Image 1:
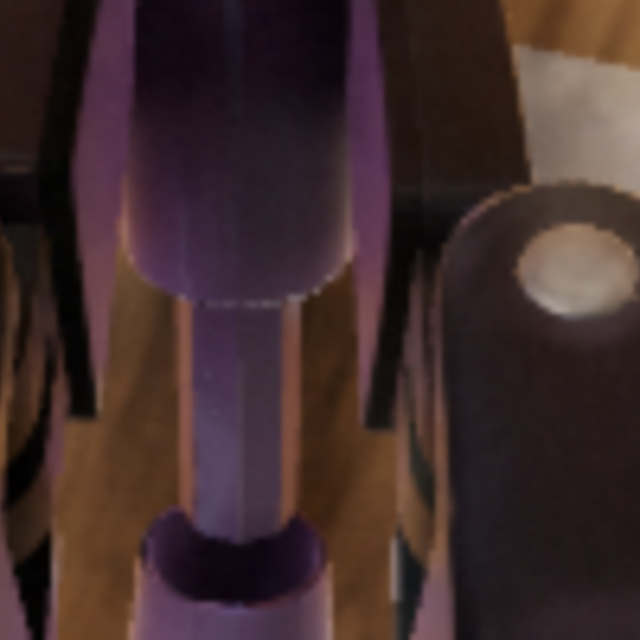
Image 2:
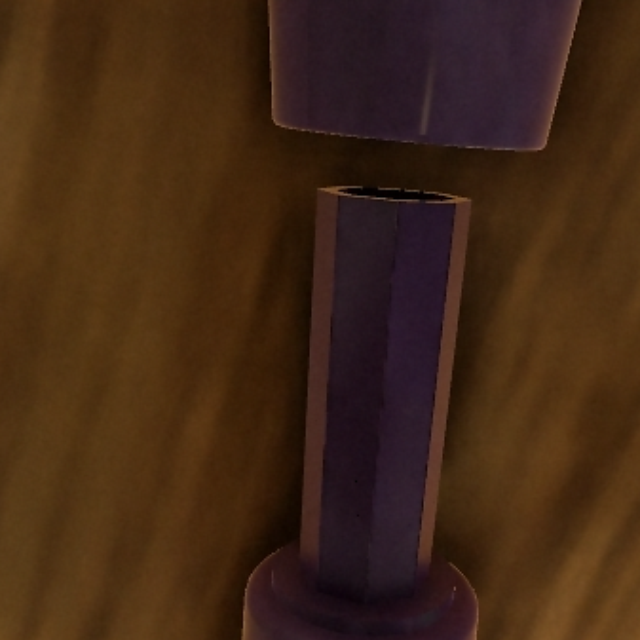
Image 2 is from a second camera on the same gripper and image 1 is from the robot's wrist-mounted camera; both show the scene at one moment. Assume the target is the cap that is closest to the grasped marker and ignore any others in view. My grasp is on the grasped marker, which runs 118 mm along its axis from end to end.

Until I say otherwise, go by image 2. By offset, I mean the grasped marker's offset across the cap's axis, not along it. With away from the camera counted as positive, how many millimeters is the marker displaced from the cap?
2 mm
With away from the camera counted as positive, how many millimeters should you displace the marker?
-2 mm
